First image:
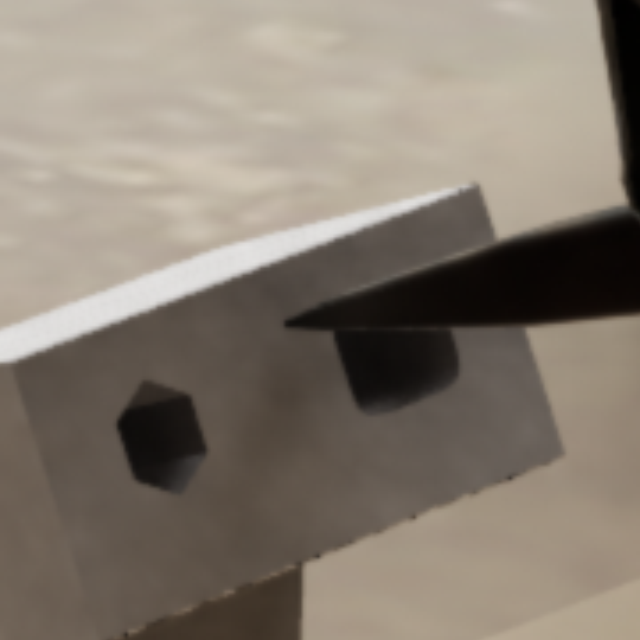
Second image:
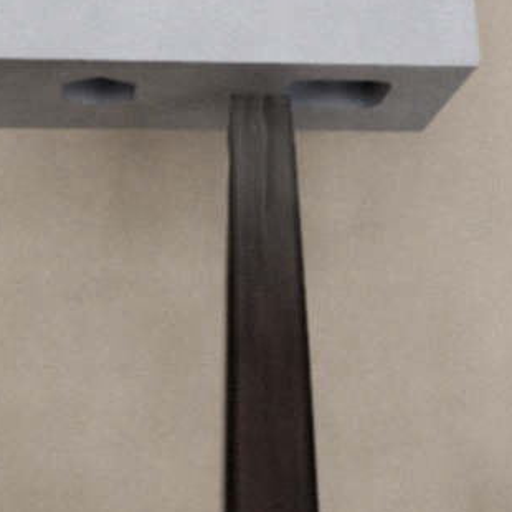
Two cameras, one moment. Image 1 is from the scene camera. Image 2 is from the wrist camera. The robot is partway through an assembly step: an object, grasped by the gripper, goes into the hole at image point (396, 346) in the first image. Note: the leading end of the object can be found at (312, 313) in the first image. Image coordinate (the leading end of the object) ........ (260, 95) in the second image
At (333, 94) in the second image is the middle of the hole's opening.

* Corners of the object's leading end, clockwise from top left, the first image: (280, 316), (339, 292), (345, 310), (285, 334)
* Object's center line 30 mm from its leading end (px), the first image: (638, 257)
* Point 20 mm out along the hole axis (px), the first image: (609, 295)
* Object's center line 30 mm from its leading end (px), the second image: (267, 448)
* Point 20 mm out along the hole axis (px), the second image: (347, 310)
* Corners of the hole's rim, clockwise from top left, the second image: (287, 79), (396, 81), (376, 109), (273, 107)
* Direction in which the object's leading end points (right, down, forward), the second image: [-0.02, -0.94, 0.33]
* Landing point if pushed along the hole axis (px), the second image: (259, 78)
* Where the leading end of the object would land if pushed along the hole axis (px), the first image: (296, 317)
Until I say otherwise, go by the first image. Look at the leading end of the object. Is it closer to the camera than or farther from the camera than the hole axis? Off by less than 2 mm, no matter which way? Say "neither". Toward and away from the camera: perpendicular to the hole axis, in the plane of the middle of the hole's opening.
Closer
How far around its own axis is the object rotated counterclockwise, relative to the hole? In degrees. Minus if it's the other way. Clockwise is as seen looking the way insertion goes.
1
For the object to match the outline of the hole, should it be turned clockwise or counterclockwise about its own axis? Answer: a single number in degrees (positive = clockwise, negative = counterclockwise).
1
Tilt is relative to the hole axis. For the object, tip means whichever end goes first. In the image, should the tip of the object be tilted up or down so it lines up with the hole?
down
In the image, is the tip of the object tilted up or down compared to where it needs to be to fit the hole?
up
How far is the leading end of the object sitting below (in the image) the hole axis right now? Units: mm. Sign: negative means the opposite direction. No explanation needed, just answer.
-3
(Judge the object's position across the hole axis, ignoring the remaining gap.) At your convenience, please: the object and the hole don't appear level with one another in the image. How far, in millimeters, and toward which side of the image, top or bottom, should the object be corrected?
Toward the bottom, 3 mm
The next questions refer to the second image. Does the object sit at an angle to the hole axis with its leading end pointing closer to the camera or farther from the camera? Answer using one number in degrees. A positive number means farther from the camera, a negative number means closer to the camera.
-3
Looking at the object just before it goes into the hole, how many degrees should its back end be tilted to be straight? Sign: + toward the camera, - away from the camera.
+3°
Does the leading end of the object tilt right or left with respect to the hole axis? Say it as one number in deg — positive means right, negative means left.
1
